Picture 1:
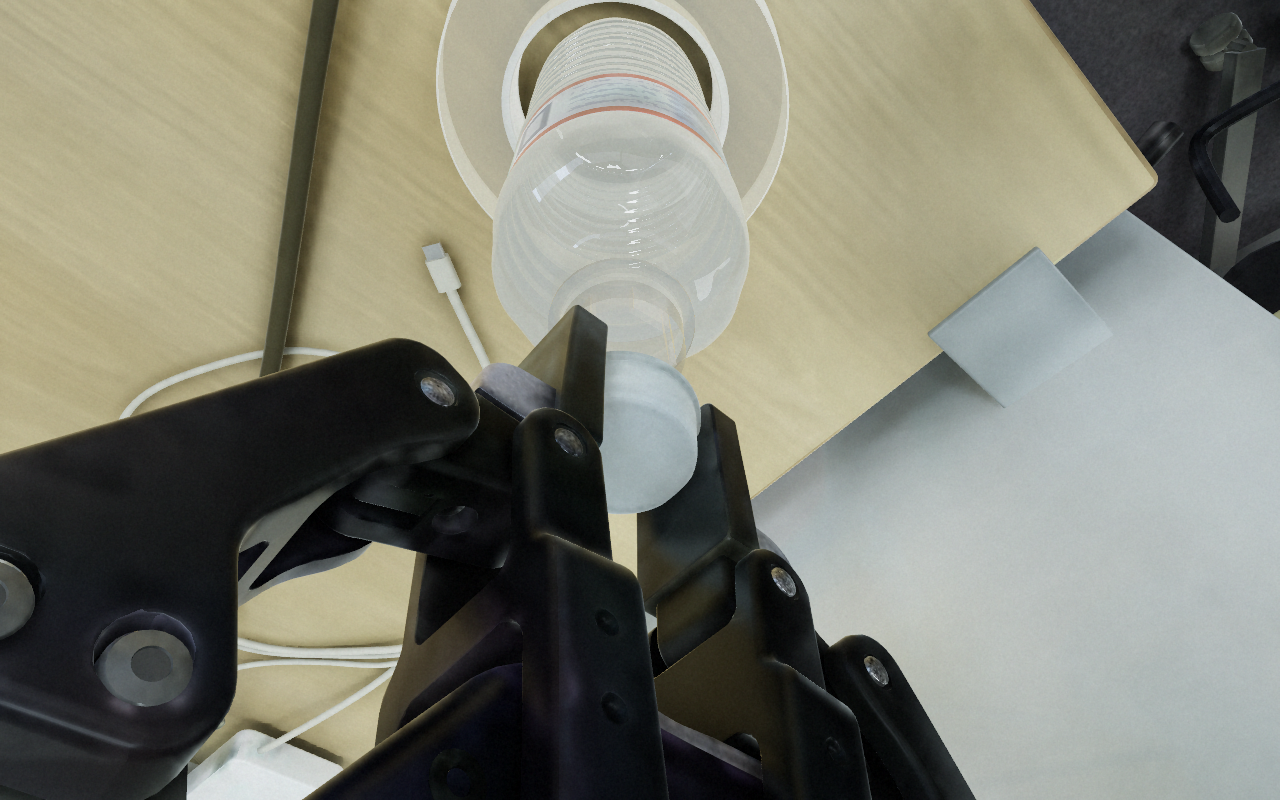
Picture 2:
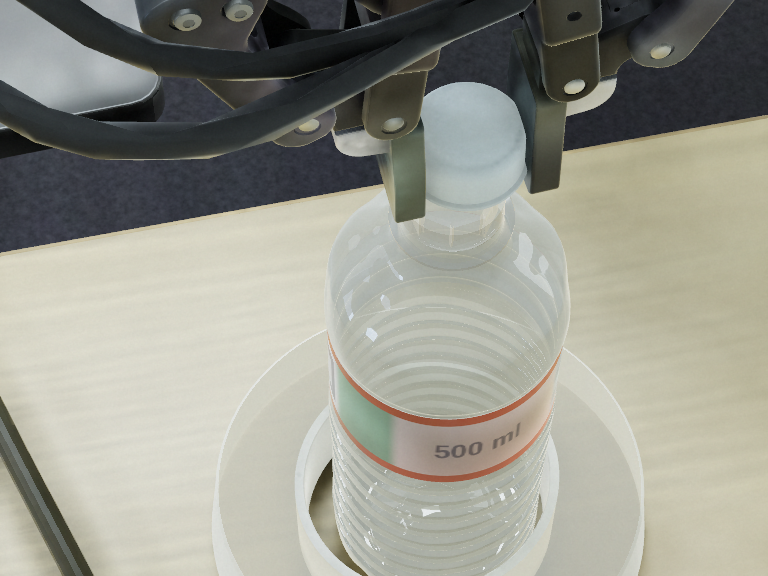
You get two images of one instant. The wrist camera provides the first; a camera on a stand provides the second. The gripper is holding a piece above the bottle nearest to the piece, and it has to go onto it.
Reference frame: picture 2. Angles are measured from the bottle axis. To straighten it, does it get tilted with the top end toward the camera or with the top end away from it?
Top away
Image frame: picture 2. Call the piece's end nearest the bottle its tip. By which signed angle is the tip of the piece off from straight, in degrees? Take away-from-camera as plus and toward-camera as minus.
+2°
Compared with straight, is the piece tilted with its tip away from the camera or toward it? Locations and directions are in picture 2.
It's tilted with its tip away from the camera.
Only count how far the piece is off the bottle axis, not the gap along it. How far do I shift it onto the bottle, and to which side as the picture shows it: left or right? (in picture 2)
2.5 mm to the left
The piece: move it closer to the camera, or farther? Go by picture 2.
Farther
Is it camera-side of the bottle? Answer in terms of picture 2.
Yes.
